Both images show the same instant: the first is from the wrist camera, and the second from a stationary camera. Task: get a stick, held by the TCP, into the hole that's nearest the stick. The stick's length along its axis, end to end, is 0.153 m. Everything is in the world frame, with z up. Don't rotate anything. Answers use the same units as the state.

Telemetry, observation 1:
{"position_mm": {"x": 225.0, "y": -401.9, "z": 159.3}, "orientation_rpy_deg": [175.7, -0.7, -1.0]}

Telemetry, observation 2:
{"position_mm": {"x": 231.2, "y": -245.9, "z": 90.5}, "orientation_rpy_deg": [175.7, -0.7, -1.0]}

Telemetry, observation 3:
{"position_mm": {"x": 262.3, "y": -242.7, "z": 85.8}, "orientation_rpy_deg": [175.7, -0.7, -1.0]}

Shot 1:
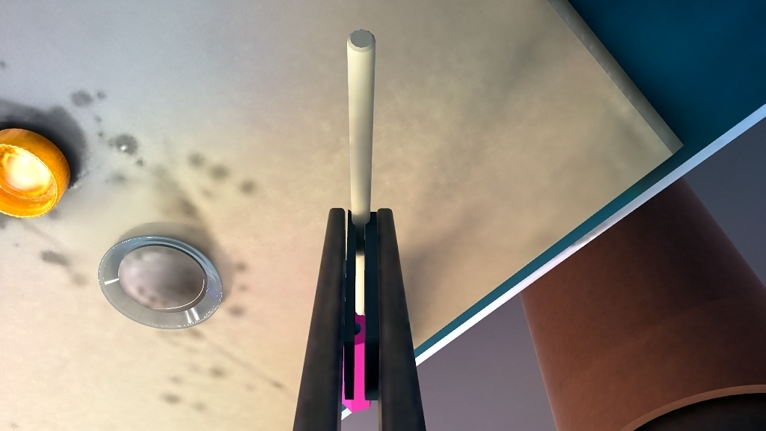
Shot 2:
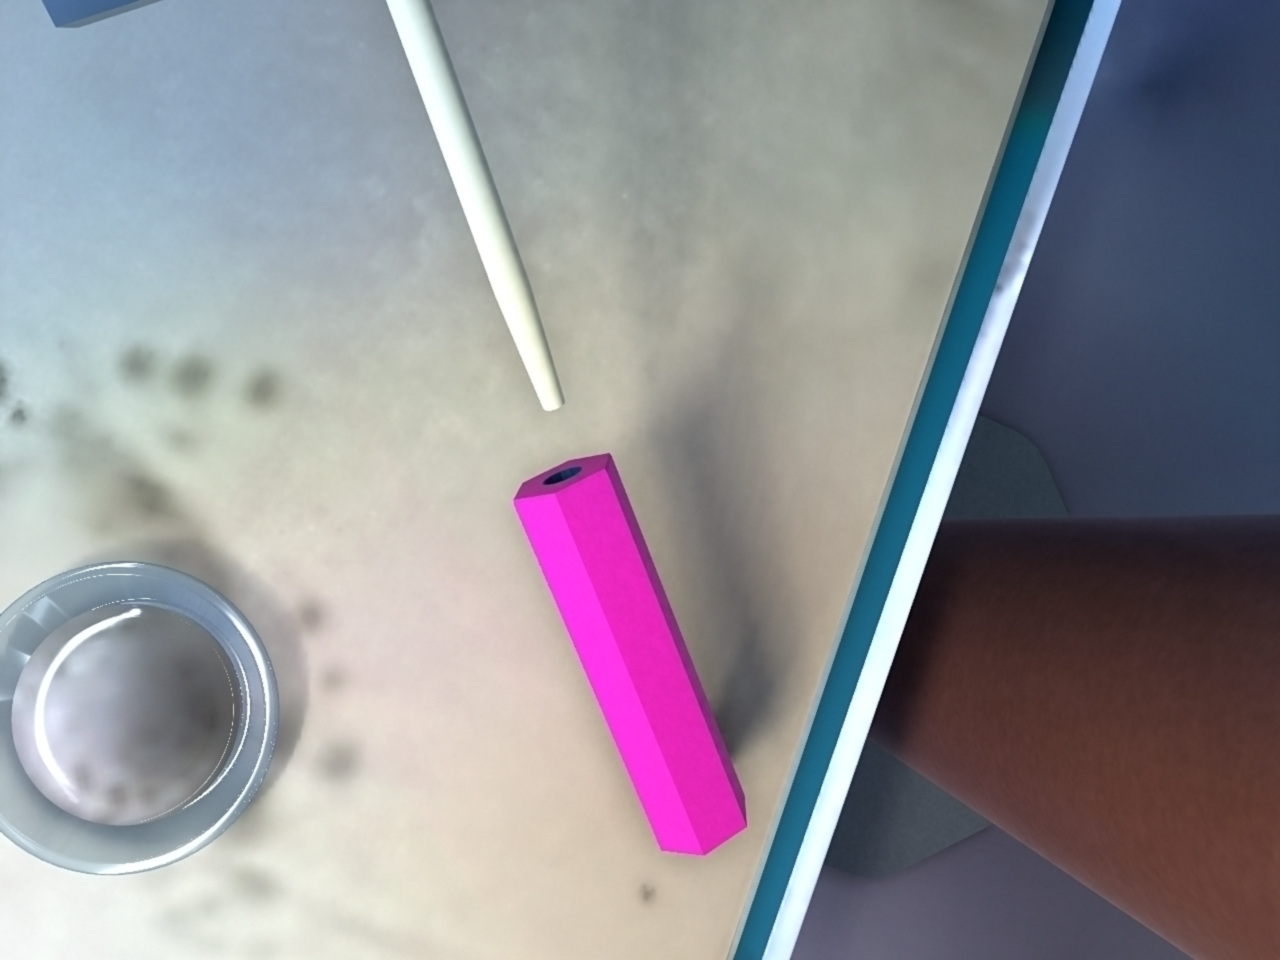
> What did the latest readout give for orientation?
[175.7, -0.7, -1.0]
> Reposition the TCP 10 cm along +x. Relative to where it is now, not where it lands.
{"x": 100.0, "y": 0.0, "z": 0.0}
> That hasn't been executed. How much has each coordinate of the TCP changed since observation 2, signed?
{"x": 31.1, "y": 3.2, "z": -4.7}
